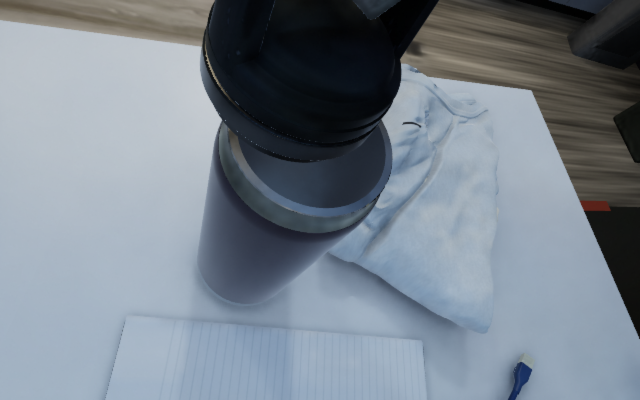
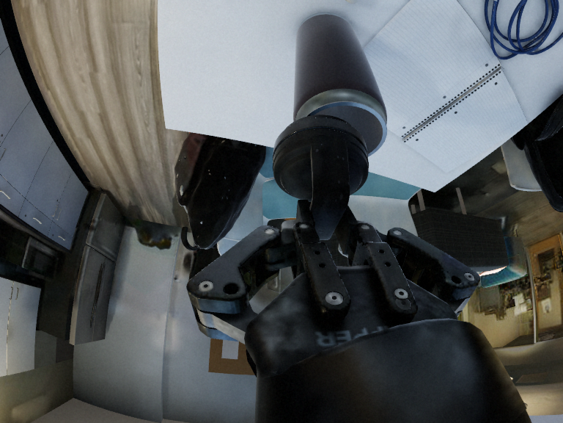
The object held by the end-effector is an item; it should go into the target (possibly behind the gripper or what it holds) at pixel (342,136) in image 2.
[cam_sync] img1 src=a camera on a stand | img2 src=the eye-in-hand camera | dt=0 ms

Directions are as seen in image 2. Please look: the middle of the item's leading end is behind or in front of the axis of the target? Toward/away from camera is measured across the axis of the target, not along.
behind
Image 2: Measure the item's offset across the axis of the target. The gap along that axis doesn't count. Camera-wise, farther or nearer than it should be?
Farther
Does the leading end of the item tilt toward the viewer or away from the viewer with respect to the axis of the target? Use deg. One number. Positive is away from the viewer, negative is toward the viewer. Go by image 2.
4
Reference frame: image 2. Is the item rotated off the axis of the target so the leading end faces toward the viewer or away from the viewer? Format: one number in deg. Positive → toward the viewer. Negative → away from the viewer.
-4
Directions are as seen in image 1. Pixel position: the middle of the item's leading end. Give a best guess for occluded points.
(289, 93)
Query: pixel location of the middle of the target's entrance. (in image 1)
(315, 136)
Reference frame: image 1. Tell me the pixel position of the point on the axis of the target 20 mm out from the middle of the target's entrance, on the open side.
(331, 109)
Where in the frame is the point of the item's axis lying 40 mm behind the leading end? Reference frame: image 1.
(324, 20)
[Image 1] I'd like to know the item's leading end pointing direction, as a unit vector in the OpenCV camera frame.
[-0.37, 0.42, 0.83]
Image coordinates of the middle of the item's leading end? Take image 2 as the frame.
(319, 146)
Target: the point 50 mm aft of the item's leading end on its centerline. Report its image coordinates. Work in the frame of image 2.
(321, 195)
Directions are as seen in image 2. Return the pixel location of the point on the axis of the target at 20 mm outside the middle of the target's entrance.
(345, 154)
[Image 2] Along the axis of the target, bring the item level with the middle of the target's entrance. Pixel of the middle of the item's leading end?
(319, 140)
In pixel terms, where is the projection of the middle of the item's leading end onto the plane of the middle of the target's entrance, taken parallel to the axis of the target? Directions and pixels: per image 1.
(285, 103)
